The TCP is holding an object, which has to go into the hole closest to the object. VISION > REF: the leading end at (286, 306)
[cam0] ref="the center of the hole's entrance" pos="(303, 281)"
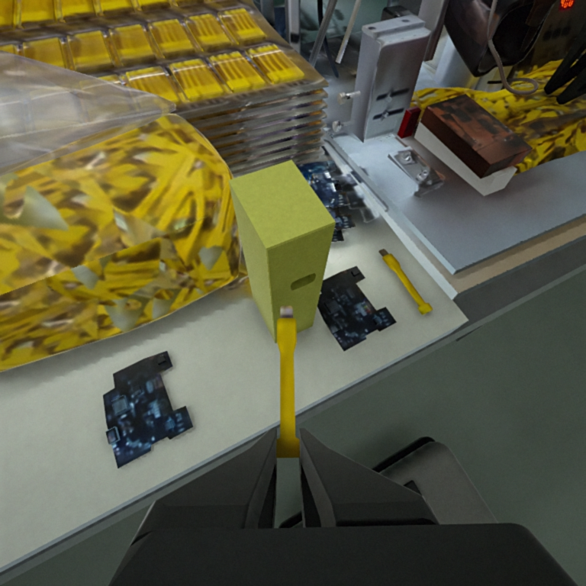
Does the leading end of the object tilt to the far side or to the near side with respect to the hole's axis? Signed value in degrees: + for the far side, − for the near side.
6

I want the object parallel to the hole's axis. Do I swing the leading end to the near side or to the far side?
Near side

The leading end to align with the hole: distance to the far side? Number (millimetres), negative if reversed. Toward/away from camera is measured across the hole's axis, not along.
8.0

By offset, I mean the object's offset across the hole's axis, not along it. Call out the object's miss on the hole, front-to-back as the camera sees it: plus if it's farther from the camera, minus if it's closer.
-8.0 mm

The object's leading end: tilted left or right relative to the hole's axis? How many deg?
Right, 25°

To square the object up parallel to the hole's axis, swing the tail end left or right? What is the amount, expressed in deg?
Right, 25°
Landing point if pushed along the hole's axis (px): (277, 289)
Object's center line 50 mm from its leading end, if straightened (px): (336, 400)
